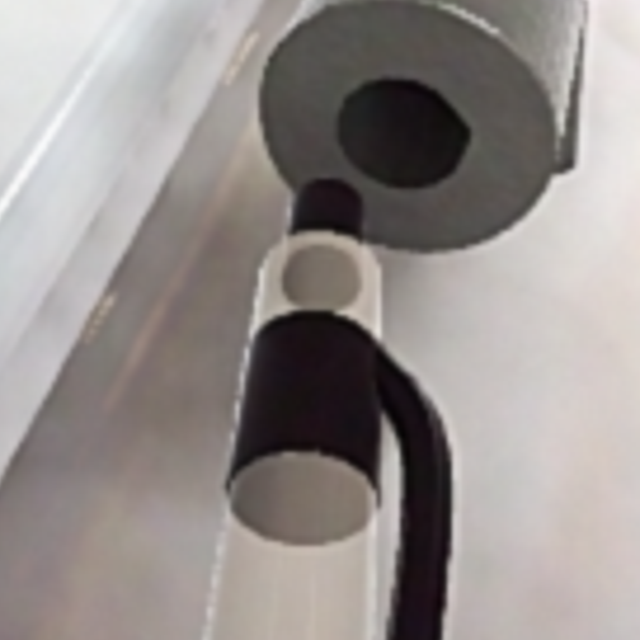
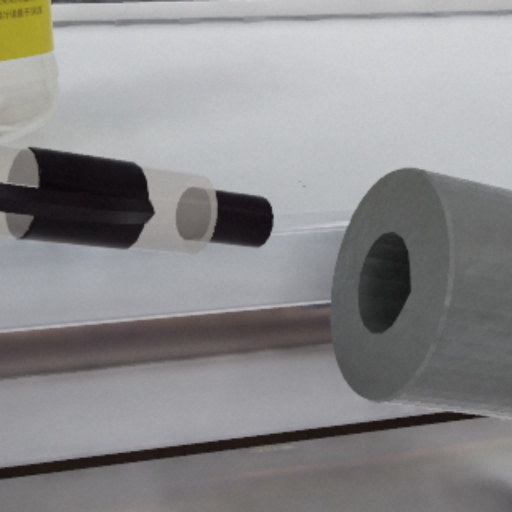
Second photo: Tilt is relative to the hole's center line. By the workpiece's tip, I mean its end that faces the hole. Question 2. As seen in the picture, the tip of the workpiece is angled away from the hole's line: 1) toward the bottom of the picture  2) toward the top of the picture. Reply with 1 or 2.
2

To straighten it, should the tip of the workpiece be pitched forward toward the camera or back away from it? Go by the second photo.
The tip should be pitched forward toward the camera.

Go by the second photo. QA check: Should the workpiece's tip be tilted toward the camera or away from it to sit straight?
The tip should be tilted 11.2° toward the camera.

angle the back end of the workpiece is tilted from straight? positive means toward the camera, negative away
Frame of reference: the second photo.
+11.2°

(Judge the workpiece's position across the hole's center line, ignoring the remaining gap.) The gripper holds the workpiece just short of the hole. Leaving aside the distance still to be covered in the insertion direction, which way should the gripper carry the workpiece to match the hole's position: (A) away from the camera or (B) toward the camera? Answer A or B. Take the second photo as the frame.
B

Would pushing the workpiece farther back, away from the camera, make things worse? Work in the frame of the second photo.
Yes

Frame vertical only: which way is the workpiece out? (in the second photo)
Toward the top
